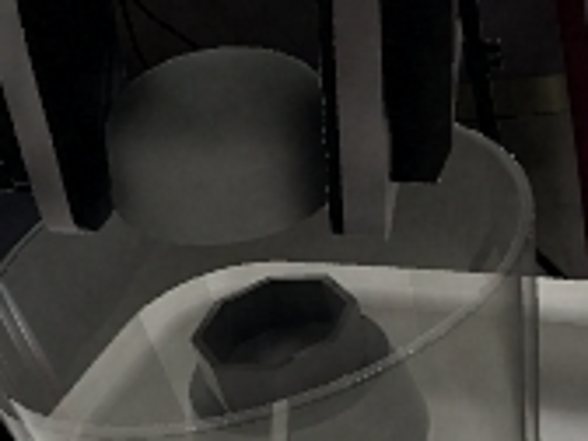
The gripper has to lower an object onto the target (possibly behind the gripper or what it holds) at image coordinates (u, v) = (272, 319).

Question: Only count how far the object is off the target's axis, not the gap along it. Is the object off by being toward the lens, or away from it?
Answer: Toward the lens, 1.9 mm.
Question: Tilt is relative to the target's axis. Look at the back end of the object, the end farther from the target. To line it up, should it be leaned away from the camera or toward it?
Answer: Away
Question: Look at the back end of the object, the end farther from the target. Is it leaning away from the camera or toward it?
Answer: Toward it
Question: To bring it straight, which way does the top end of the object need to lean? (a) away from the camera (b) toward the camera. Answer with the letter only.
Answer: a
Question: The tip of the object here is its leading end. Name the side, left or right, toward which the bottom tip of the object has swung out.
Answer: left
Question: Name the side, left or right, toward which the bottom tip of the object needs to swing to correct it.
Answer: right
